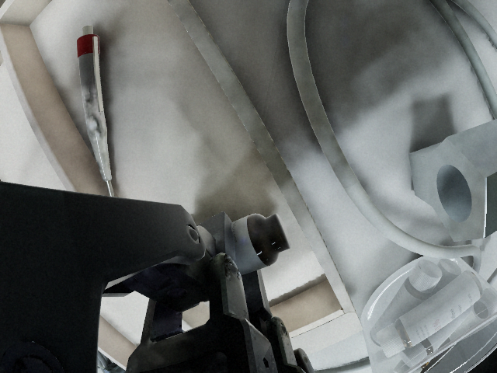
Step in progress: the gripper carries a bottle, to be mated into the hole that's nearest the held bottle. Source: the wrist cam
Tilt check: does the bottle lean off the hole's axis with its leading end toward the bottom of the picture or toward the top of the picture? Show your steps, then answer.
Leading end at (283, 230)
20 mm back along its center line: (242, 247)
If it were straight, that would be at (239, 243)
The difference has a component of 4.4 px toward the bottom of the picture
At about 2.25 px/mm, that's 4.4 / 2.25 = 2.0 mm
Its tail end leans asin(2.0 / 20) = 6° that way, so its leading end points toward the top of the picture
Answer: up

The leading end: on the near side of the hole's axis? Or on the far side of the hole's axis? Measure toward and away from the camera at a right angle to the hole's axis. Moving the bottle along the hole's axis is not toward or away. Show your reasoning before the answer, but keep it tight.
Leading end at (283, 230), hole at (453, 193)
Gap along the axis ≈ 76.1 mm
Pushed straight in, it lands at (437, 176)
Its miss has a component of 8.8 px to the far side
Scale that way ≈ 1.15 px/mm
Offset = 8.8 / 1.15 = 7.7 mm
Answer: far side

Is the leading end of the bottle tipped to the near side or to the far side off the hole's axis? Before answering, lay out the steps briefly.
If it were straight, the bottle would be seen about 96° from end-on
It's seen about 102° from end-on
Its tail end leans 102 - 96 = 6° to the far side, so its leading end points to the near side
Answer: near side

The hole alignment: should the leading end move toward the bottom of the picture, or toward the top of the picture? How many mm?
down, 9.7 mm
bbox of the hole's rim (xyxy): [436, 164, 471, 222]
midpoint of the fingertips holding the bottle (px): (223, 247)
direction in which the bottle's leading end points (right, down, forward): [0.87, -0.41, -0.26]
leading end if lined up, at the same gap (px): (287, 254)
